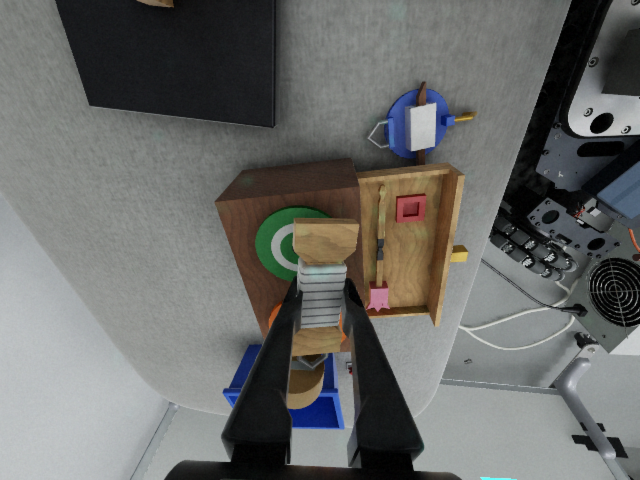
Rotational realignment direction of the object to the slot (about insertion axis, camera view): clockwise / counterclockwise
clockwise
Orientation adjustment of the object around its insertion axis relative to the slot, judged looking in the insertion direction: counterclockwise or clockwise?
clockwise
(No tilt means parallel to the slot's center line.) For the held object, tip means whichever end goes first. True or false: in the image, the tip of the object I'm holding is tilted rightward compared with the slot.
False
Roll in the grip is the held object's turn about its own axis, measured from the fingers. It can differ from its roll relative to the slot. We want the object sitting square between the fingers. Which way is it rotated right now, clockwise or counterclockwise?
Right now it's rotated counterclockwise, by 11.3°.
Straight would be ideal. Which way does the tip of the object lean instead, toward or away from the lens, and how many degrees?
Toward the lens, 9.5°
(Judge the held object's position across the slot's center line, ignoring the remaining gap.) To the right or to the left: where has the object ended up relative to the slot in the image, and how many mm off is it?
To the right, 9.4 mm
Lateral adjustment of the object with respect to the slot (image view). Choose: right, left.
Left
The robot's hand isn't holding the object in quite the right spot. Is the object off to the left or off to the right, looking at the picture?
It's off to the right.
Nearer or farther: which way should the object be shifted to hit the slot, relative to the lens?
Farther
